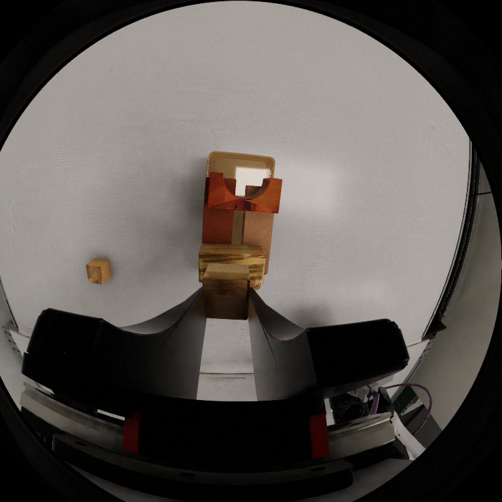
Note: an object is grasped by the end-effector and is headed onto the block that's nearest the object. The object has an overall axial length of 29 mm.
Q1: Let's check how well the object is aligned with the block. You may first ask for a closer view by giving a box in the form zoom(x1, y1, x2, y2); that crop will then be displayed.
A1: zoom(140, 190, 290, 340)
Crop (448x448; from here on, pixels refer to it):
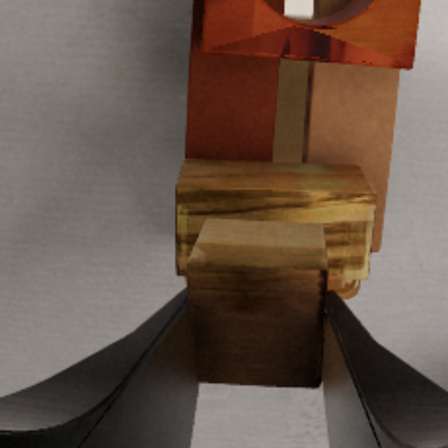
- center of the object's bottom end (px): x=262, y=274
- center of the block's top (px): x=275, y=236
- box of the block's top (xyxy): [174, 186, 378, 281]
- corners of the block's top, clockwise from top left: x=174, y=186, x=378, y=192, x=369, y=281, x=175, y=278
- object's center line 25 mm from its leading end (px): x=256, y=321
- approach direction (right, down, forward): [-0.13, -0.31, 0.94]
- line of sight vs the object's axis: 24°
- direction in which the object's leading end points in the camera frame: [-0.05, -0.26, 0.96]
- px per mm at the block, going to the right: 3.4
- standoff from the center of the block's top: 30.2 mm
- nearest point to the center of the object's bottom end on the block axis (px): x=280, y=282
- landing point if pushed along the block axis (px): x=259, y=229
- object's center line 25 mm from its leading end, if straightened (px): x=266, y=326

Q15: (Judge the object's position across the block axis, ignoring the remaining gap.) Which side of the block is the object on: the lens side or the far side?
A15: the lens side

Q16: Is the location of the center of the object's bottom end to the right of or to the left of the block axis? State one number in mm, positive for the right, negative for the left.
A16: -4.3

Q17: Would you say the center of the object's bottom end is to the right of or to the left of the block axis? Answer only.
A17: left

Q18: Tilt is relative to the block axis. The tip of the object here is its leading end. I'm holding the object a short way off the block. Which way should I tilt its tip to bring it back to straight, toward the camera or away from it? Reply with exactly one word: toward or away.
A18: toward

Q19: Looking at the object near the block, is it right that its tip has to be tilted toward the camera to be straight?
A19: Yes

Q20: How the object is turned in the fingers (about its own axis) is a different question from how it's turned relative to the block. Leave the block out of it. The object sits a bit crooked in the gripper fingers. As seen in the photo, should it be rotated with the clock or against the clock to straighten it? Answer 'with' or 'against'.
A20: against

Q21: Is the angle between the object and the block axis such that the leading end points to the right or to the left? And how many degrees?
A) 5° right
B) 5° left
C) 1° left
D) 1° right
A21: A
